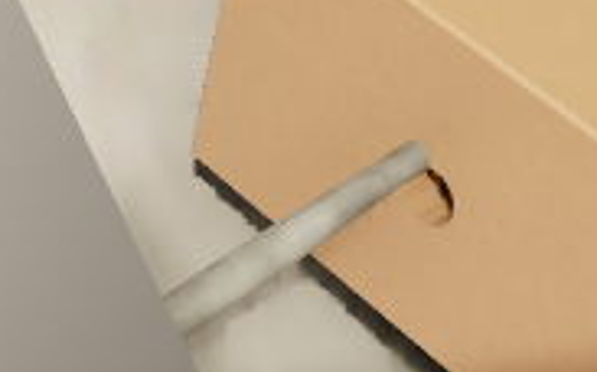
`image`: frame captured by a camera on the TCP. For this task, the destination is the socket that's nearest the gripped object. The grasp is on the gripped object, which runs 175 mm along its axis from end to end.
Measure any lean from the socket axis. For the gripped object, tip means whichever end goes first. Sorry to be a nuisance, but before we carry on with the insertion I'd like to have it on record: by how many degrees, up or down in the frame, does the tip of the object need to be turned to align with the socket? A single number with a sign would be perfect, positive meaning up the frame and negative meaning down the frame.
-4°
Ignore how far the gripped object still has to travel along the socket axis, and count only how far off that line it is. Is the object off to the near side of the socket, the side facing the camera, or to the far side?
near
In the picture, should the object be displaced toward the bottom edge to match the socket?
Yes
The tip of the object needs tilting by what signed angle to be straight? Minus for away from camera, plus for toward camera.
-2°
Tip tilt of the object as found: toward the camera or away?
As found, the tip is tilted 2° toward the camera.
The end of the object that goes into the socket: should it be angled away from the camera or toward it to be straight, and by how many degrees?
Away from the camera, 2°
